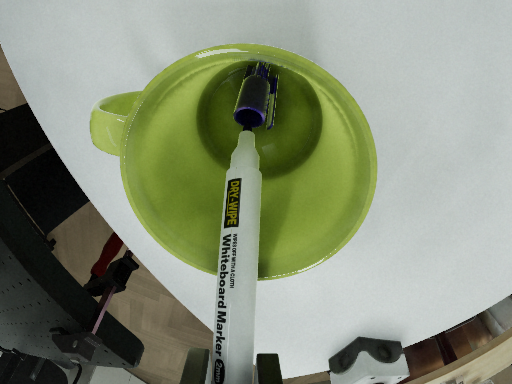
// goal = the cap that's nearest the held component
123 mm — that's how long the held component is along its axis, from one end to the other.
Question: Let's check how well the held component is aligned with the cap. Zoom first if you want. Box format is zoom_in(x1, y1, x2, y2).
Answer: zoom_in(190, 80, 290, 180)
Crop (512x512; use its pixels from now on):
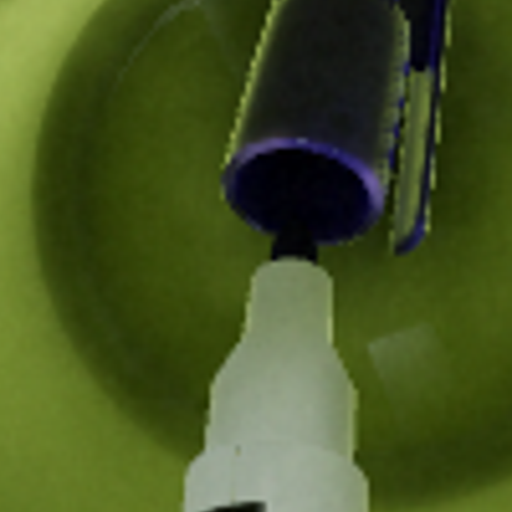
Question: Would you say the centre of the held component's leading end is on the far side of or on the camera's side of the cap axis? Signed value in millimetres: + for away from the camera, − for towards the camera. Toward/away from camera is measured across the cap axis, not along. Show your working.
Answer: Leading end at [296, 220], cap at [302, 196]
Gap along the axis ≈ 1.6 mm
Pushed straight in, it lands at [299, 207]
Its miss has a component of 11.4 px away from the camera
Scale that way ≈ 6.75 px/mm
Offset = 11.4 / 6.75 = 1.7 mm
Answer: 1.7
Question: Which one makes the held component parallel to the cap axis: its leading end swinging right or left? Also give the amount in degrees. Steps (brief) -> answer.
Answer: Leading end at [296, 220]
30 mm back along its center line: [275, 500]
If it were straight, that would be at [237, 497]
The difference has a component of 38.5 px right
At about 12.1 px/mm, that's 38.5 / 12.1 = 3.2 mm
Its rear end leans asin(3.2 / 30) = 6° that way, so its leading end points left
Answer: Right, 6 degrees
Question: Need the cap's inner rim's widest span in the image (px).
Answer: 141 px
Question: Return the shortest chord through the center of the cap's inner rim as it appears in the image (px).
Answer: 89 px
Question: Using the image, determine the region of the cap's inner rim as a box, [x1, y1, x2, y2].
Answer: [232, 148, 371, 241]
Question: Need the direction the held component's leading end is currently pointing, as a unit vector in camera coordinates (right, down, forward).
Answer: [0.04, -0.91, 0.42]
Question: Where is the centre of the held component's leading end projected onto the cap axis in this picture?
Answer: [299, 209]
